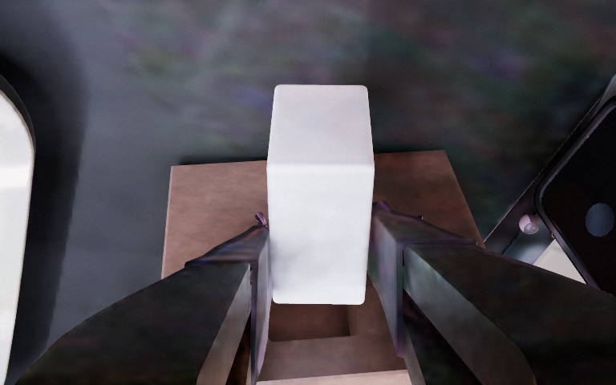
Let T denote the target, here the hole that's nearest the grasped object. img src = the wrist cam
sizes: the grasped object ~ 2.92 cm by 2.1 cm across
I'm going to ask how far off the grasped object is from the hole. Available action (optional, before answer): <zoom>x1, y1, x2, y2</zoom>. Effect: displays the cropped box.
<zoom>190, 65, 510, 385</zoom>
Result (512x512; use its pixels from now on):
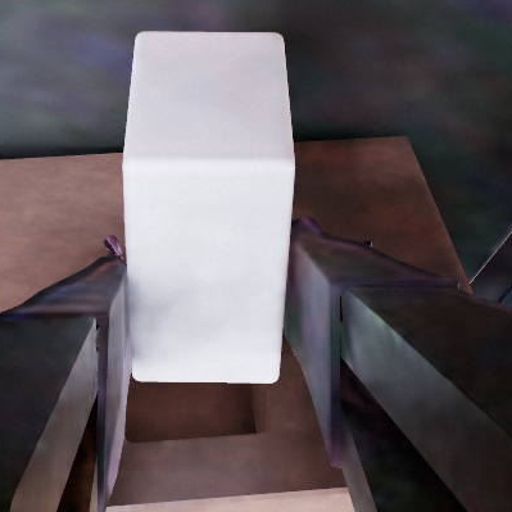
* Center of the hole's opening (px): [188, 357]
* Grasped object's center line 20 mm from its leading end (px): [207, 197]
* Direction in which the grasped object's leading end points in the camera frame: [0.00, 0.77, 0.63]
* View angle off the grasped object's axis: 45 deg
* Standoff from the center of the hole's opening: 10.0 mm
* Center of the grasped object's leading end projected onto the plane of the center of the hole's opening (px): [205, 356]
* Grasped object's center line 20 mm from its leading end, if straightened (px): [207, 197]

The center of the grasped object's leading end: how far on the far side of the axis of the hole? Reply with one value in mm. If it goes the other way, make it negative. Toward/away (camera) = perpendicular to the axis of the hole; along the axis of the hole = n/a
+0.2

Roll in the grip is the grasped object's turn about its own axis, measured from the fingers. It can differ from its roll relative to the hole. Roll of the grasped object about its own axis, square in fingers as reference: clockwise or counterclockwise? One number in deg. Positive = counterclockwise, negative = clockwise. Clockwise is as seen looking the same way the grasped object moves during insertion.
-4

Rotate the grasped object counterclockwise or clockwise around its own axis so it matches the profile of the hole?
Counterclockwise

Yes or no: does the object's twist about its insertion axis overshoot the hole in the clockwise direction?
Yes
